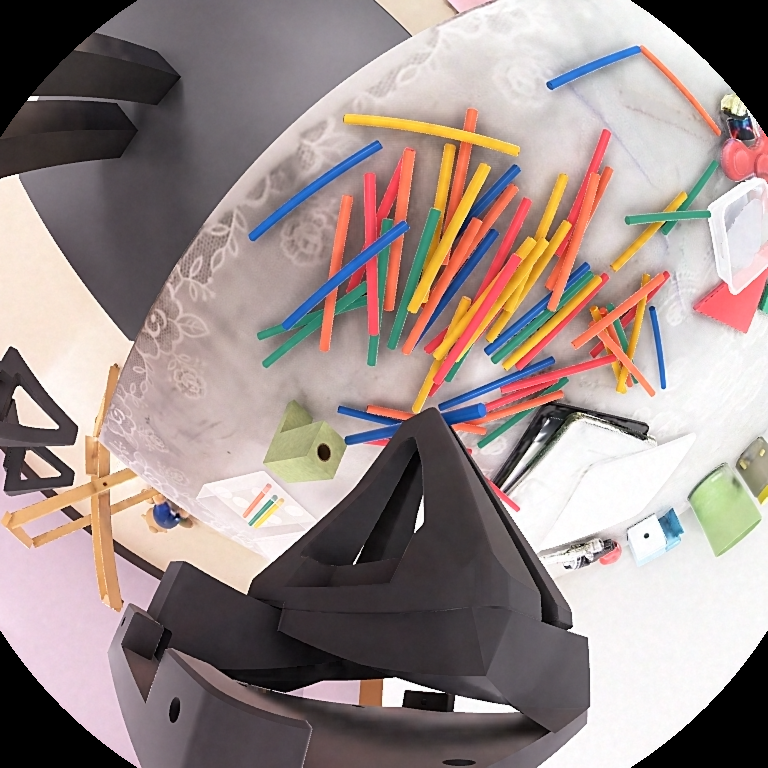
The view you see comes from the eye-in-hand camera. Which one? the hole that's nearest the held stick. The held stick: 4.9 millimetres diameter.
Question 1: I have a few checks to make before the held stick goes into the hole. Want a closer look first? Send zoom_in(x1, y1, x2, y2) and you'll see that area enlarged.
zoom_in(300, 380, 420, 500)
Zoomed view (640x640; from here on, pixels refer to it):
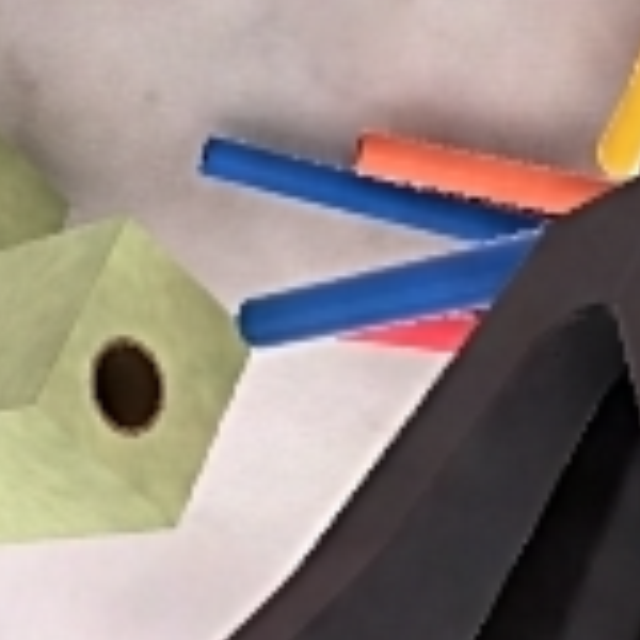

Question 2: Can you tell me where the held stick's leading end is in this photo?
(256, 323)

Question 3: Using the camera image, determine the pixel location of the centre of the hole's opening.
(127, 386)

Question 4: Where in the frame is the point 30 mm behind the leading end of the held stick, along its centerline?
(474, 277)

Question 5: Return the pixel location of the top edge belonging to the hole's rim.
(118, 343)

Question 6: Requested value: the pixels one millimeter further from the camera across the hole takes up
8.7

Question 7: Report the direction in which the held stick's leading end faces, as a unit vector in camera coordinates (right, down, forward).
[-0.64, 0.26, 0.72]

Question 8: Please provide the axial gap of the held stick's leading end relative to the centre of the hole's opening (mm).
3 mm

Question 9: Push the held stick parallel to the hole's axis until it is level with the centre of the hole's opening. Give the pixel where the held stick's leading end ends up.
(230, 329)

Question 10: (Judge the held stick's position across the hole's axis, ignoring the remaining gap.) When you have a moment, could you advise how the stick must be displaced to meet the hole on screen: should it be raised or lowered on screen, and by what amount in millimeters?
Lowered, 3 mm

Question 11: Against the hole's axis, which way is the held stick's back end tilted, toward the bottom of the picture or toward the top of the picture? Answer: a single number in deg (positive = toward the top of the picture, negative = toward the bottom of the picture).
-1

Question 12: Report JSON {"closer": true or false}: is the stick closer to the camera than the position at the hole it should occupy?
{"closer": false}

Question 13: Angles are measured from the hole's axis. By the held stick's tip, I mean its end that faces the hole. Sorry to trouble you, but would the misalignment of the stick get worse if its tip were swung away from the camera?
Yes

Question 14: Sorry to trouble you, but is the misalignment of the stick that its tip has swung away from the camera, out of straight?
Yes
